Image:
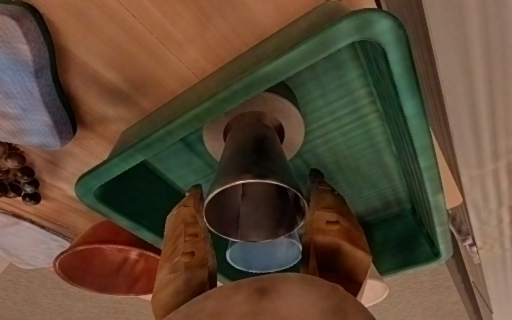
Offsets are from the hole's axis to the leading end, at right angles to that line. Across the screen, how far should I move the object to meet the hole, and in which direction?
1 mm to the right

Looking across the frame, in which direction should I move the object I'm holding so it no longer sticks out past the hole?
To the right.
